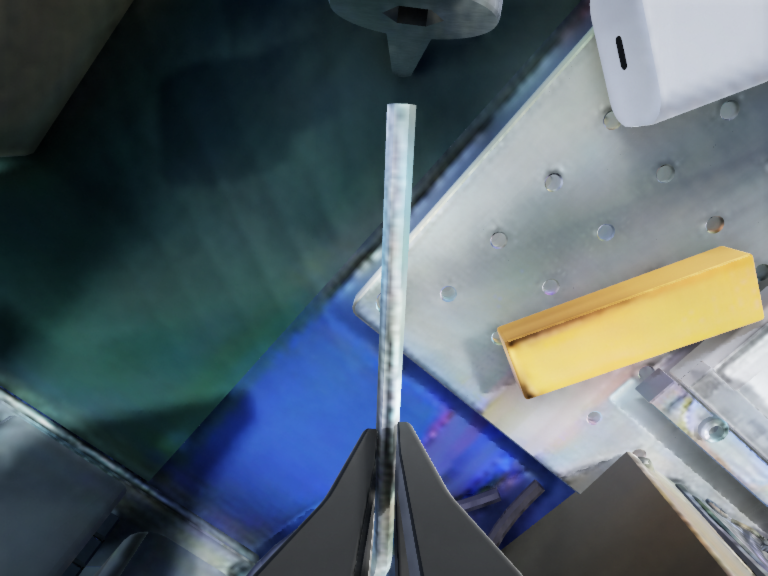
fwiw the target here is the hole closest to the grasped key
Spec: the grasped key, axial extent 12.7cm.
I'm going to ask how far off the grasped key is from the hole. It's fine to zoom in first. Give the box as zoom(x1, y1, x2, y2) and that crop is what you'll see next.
zoom(220, 0, 550, 330)
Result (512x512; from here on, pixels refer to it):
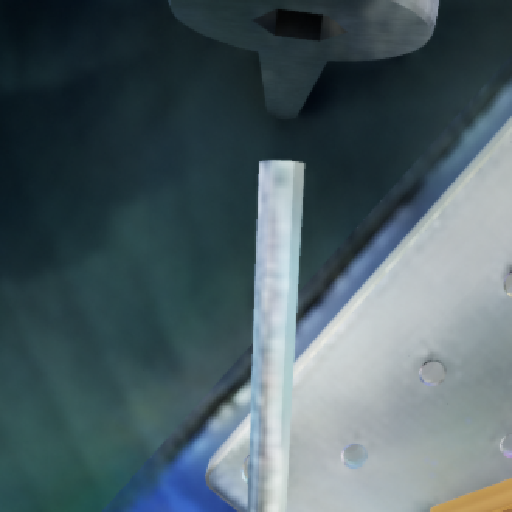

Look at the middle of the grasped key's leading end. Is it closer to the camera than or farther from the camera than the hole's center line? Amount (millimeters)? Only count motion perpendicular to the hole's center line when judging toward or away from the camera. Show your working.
Leading end at [281, 162], hole at [299, 26]
Gap along the axis ≈ 14.9 mm
Pushed straight in, it lands at [297, 26]
Its miss has a component of 1.0 px farther from the camera
Scale that way ≈ 2.51 px/mm
Offset = 1.0 / 2.51 = 0.4 mm
So: farther, 0.4 mm

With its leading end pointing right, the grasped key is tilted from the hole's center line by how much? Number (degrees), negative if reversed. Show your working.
Leading end at [281, 162]
30 mm back along its center line: [271, 397]
If it were straight, that would be at [254, 397]
The difference has a component of 16.7 px right
At about 7.32 px/mm, that's 16.7 / 7.32 = 2.3 mm
Its rear end leans asin(2.3 / 30) = 4° that way, so its leading end points left
So: -4

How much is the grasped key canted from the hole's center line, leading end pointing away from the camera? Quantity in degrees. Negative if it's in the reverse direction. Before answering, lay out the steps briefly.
Leading end at [281, 162]
30 mm back along its center line: [271, 397]
If it were straight, that would be at [254, 397]
The difference has a component of 1.6 px farther from the camera
At about 1.59 px/mm, that's 1.6 / 1.59 = 1.0 mm
Its rear end leans asin(1.0 / 30) = 2° that way, so its leading end points closer to the camera
So: -2
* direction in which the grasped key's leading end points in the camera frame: [0.04, -0.95, -0.32]
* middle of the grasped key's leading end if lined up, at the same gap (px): [283, 162]
